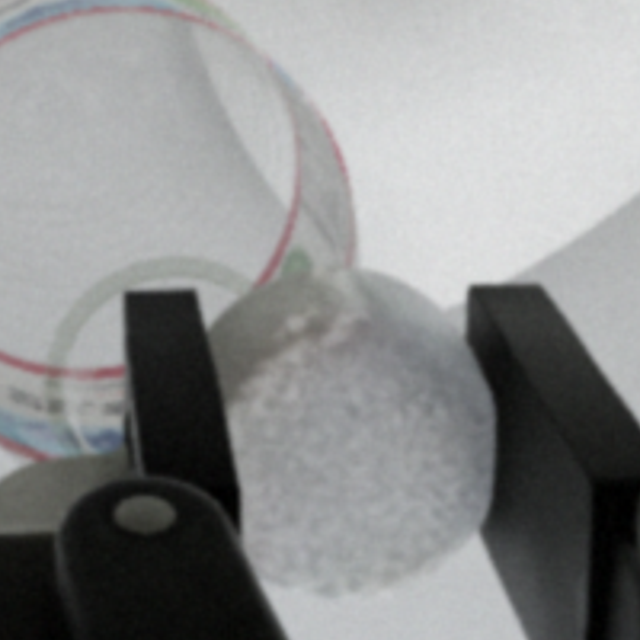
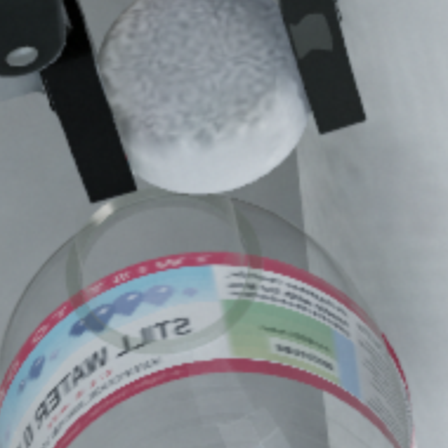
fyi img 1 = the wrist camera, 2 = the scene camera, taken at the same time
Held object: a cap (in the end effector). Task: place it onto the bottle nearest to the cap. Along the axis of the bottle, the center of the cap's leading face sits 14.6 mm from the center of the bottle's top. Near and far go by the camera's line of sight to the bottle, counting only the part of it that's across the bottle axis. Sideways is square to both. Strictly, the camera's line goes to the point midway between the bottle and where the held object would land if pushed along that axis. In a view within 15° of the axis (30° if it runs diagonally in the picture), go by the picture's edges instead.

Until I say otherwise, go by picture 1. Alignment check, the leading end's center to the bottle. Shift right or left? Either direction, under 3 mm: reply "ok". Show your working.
Leading end at (328,406), bottle at (188,422)
Gap along the axis ≈ 14.6 mm
Pushed straight on, it lands at (294,348)
Its miss has a component of 127.7 px right
Scale that way ≈ 9.79 px/mm
Offset = 127.7 / 9.79 = 13.0 mm
Answer: Left
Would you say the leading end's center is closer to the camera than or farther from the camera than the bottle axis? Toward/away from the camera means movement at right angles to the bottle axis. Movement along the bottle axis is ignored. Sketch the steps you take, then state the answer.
Picture 1: leading end at (328,406), bottle at (188,422)
Picture 2: leading end at (208,104), bottle at (154,227)
Let g be the gap along the axis, d the offset away from picture 1's camera, and s the offset to the right in picture 1
s ≈ 13.0 mm
In picture 1 it looks 3.3 mm out along the axis: 0.43 g + 0.9 d - 0.07 s = 3.3
In picture 2 it looks 14.7 mm out along the axis: 0.55 g - 0.74 d + 0.38 s = 14.7
Solving: g = 14.6 mm, d = -2.3 mm
Answer: Closer
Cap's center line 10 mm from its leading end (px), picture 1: (347,458)
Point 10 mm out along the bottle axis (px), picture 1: (204,465)
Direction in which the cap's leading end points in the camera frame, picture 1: [-0.04, -0.21, 0.98]
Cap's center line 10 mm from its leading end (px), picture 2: (196,66)
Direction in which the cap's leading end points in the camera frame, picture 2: [0.20, 0.46, 0.87]
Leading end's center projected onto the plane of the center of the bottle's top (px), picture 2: (219,164)
